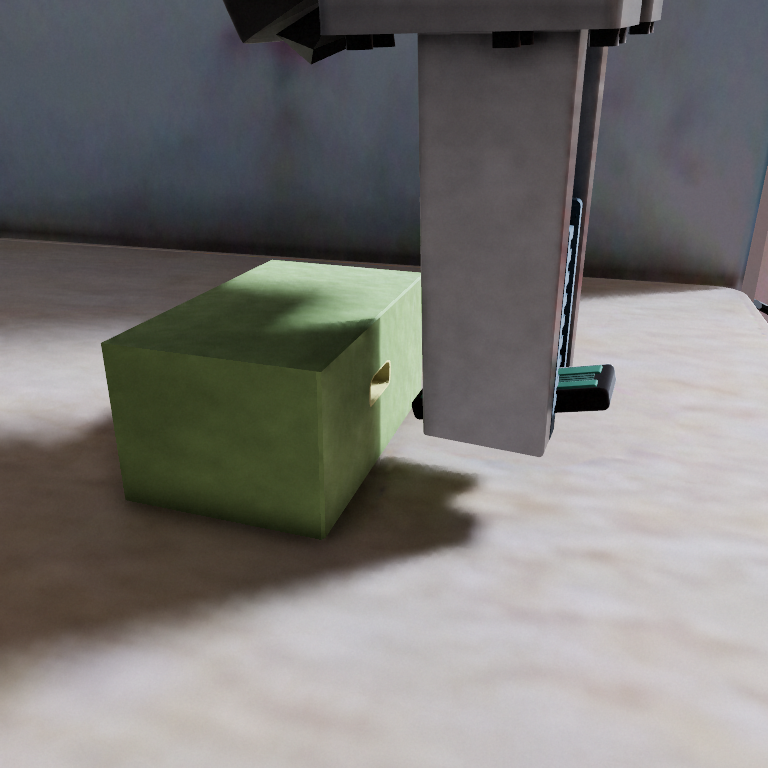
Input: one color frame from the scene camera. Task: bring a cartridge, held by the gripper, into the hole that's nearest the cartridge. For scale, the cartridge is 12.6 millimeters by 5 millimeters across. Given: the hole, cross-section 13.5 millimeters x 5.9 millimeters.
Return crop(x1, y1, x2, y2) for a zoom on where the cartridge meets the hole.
crop(310, 160, 680, 530)
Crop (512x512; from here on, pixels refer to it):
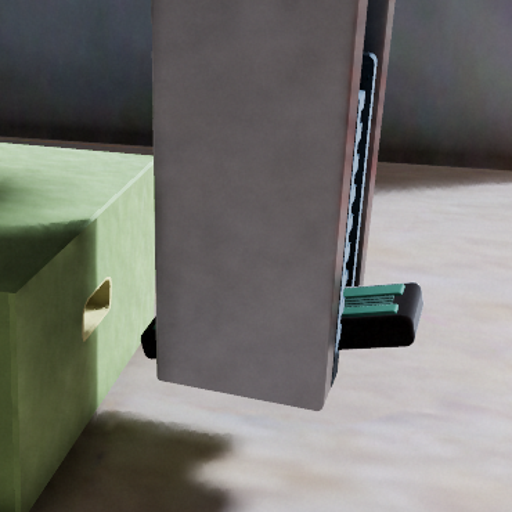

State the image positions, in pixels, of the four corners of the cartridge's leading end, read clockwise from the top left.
[164, 299], [170, 324], [143, 362], [136, 335]

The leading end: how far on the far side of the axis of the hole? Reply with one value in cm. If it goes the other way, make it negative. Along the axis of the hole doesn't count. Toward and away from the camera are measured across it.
0.1

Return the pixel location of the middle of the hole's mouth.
[97, 306]

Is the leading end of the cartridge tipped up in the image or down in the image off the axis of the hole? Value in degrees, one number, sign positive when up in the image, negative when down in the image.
-11

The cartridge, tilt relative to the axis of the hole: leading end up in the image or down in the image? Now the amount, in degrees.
down, 11 degrees

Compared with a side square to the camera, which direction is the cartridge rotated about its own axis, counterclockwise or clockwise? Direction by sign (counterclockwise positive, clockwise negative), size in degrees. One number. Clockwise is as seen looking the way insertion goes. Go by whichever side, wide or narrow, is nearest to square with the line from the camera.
26

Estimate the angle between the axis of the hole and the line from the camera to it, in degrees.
74 degrees

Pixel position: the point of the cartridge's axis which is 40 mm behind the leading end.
[418, 312]

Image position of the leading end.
[154, 329]

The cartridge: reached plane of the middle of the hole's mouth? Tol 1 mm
no

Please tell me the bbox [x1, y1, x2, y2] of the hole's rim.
[83, 279, 110, 337]

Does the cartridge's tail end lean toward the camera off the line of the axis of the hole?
yes

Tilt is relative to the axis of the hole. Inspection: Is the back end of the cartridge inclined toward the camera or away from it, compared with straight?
The back end is inclined 12° toward the camera.

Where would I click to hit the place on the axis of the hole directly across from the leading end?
[154, 314]

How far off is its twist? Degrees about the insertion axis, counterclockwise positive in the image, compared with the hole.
+5

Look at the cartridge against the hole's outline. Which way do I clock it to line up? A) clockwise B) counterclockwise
A

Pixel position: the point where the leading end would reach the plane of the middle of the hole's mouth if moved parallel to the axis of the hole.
[97, 322]

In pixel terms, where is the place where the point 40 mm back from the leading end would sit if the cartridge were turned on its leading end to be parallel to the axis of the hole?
[420, 366]

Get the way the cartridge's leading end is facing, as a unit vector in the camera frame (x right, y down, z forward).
[-0.89, 0.07, 0.46]

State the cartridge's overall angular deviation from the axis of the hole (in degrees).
16 degrees
